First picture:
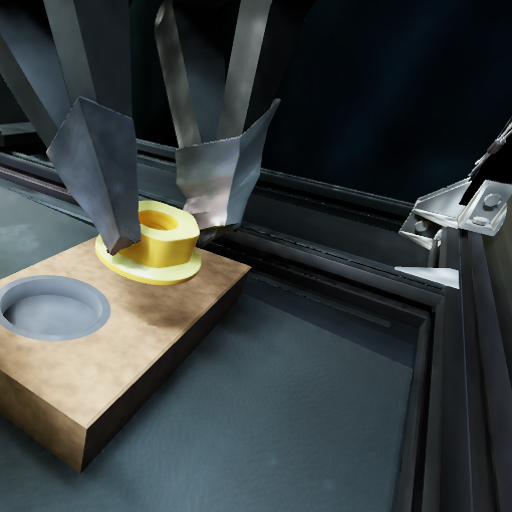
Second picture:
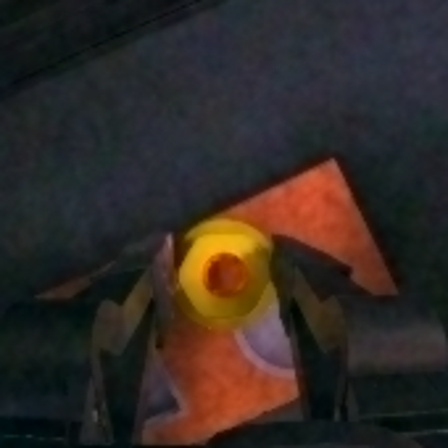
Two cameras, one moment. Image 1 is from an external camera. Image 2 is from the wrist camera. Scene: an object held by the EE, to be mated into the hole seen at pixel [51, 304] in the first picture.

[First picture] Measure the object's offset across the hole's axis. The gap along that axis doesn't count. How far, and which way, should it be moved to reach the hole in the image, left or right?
31.1 mm left
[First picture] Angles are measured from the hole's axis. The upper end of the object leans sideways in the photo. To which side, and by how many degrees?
Right, 3°
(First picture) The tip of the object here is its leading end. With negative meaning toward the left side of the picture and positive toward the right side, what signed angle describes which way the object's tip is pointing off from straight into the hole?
-3°
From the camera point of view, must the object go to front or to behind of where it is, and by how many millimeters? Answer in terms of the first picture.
To behind, 2.5 mm
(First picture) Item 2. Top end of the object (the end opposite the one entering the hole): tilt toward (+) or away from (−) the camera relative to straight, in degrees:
5°
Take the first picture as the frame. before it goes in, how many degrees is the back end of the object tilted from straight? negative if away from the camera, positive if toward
+5°
